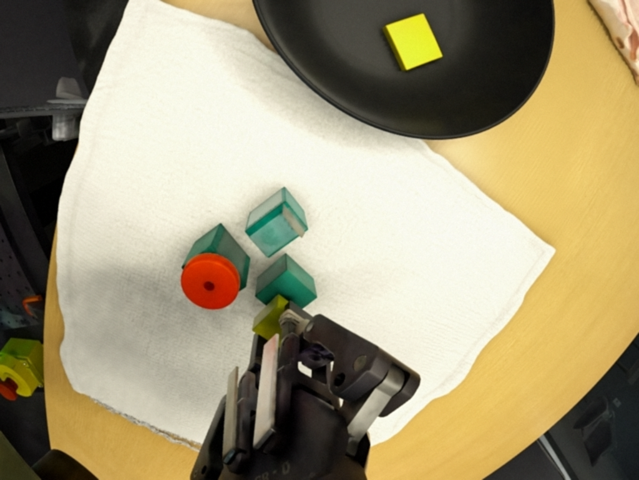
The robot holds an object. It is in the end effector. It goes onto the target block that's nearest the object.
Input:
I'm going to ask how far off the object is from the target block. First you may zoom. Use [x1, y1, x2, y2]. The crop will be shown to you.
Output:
[220, 220, 360, 360]
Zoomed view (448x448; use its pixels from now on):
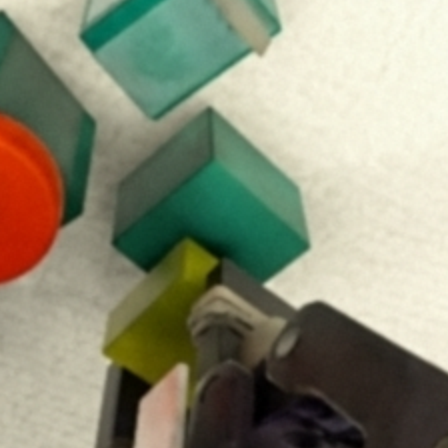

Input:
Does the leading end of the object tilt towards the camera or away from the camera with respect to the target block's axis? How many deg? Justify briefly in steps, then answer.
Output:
If it were straight, the object would be seen about 39° from end-on
It's seen about 35° from end-on
Its back end leans 39 - 35 = 4° towards the camera, so its leading end points away from the camera
Answer: away, 4°

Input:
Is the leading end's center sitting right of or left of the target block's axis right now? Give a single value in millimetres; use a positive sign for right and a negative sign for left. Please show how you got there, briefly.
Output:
Leading end at [199, 314], target block at [211, 247]
Gap along the axis ≈ 8.7 mm
Pushed straight on, it lands at [198, 289]
Its miss has a component of 15.3 px left
Scale that way ≈ 4.6 px/mm
Offset = 15.3 / 4.6 = 3.3 mm
Answer: -3.3

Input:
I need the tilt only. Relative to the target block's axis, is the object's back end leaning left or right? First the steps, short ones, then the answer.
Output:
Leading end at [199, 314]
10 mm back along its center line: [198, 341]
If it were straight, that would be at [200, 344]
The difference has a component of 2.2 px left
At about 4.87 px/mm, that's 2.2 / 4.87 = 0.5 mm
Its back end leans asin(0.5 / 10) = 3° that way, so its leading end points right
Answer: left

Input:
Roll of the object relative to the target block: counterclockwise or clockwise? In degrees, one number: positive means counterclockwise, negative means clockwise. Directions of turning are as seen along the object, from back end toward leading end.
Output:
+5

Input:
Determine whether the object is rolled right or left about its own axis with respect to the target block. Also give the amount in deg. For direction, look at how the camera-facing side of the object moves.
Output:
left, 5°

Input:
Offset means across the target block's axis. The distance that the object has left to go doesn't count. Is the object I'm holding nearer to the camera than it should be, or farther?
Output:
It's farther than it should be.

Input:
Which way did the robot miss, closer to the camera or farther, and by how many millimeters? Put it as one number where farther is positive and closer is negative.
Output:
+11.2 mm

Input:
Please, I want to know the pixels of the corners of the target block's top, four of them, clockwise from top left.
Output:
[108, 245], [213, 158], [314, 248], [210, 327]

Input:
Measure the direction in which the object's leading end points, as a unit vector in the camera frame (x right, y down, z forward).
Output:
[-0.08, -0.35, 0.93]

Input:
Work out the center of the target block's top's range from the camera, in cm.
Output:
22.1 cm
